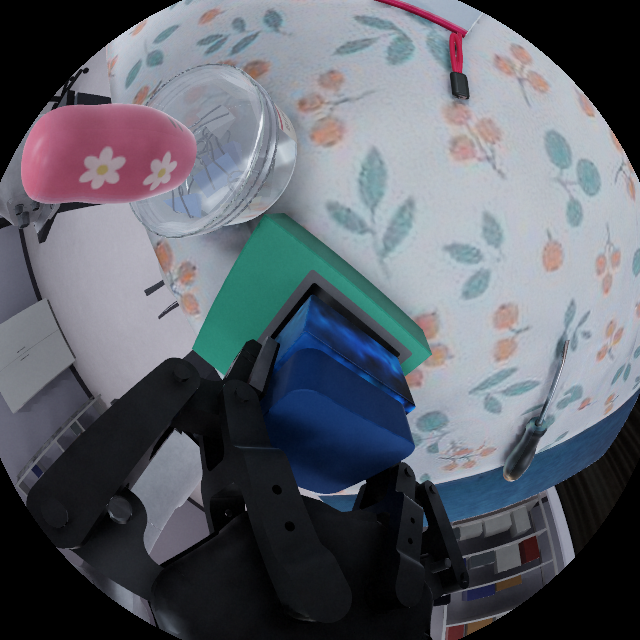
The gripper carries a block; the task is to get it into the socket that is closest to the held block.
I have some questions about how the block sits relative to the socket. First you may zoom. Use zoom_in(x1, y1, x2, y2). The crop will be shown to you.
zoom_in(190, 220, 520, 550)
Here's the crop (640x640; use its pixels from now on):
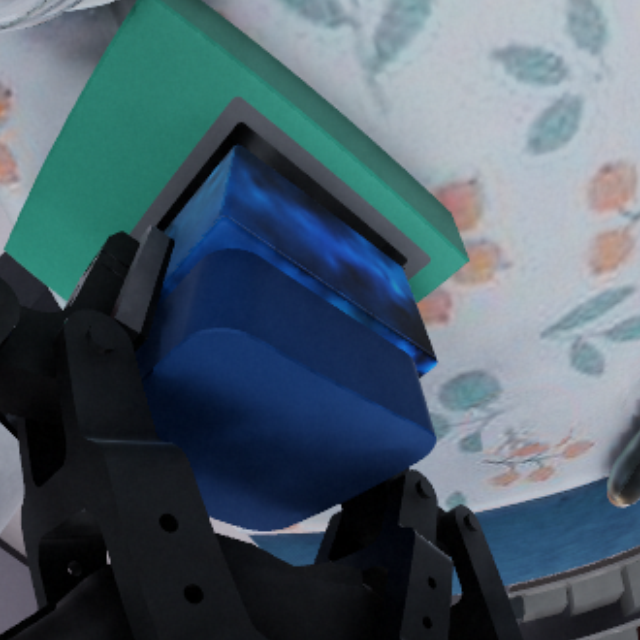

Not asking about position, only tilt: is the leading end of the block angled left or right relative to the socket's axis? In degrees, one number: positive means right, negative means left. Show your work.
Leading end at (257, 283)
50 mm back along its center line: (250, 422)
If it were straight, that would be at (215, 417)
The difference has a component of 34.6 px right
At about 4.69 px/mm, that's 34.6 / 4.69 = 7.4 mm
Its back end leans asin(7.4 / 50) = 9° that way, so its leading end points left
Answer: -9

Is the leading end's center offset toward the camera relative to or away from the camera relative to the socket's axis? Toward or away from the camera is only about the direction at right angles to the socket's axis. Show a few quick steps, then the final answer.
Leading end at (257, 283), socket at (260, 263)
Gap along the axis ≈ 6.8 mm
Pushed straight in, it lands at (261, 270)
Its miss has a component of 6.6 px away from the camera
Scale that way ≈ 2.65 px/mm
Offset = 6.6 / 2.65 = 2.5 mm
Answer: Away

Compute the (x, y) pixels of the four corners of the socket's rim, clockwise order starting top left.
(240, 120), (409, 260), (274, 366), (128, 261)

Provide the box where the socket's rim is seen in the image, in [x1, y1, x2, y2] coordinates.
[128, 120, 409, 366]

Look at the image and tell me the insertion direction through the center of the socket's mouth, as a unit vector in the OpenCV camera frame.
[0.19, -0.42, 0.89]

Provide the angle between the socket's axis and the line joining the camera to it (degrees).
35

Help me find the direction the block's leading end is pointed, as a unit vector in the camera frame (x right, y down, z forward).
[0.04, -0.44, 0.90]
